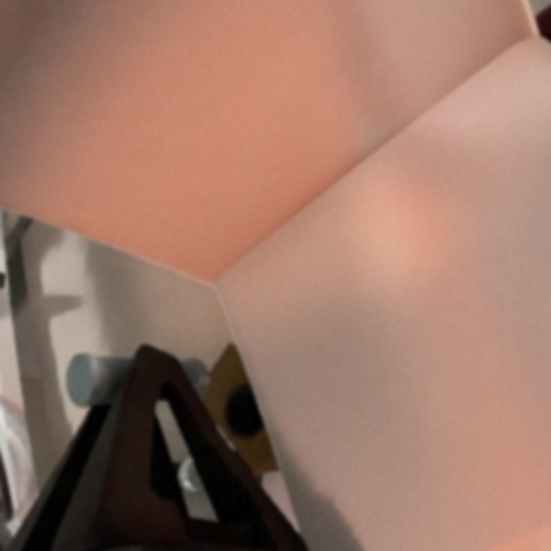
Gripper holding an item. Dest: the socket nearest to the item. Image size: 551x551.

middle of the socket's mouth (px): (244, 411)
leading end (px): (193, 380)
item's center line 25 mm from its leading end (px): (142, 380)
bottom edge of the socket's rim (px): (242, 434)
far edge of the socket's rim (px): (227, 409)
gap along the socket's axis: 31.0 mm
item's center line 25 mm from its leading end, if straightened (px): (142, 373)
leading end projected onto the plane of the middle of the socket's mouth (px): (243, 386)
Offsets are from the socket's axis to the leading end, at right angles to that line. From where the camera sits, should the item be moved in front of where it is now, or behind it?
in front
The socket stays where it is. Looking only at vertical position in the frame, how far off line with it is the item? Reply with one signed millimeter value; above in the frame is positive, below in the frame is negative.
+10.6 mm
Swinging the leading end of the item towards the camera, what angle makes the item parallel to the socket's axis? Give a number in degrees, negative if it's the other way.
1
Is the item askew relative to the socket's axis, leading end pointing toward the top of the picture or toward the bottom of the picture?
up
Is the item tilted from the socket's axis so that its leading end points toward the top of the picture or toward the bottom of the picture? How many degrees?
5° up
